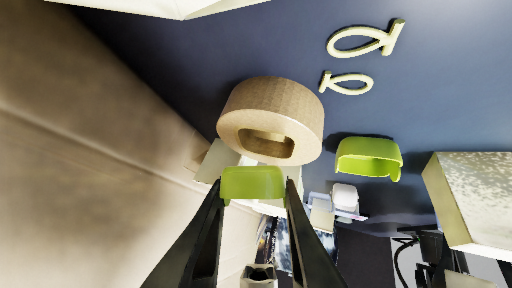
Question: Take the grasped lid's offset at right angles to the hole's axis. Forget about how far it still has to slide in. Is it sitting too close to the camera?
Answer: Yes
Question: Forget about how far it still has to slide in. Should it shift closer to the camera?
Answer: No
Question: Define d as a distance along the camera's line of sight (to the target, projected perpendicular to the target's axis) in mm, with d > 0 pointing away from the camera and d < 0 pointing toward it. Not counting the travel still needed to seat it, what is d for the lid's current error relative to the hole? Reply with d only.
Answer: -3.6
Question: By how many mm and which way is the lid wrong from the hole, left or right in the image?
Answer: 4.6 mm left
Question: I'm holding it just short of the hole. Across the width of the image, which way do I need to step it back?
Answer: To the right.
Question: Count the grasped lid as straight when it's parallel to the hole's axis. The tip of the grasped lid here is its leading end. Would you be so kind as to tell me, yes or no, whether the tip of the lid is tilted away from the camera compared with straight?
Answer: No
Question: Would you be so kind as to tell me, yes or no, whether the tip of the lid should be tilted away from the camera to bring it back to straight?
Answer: Yes
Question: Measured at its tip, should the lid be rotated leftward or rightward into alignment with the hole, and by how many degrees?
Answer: Rightward, 17°
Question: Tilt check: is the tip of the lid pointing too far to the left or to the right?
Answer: left
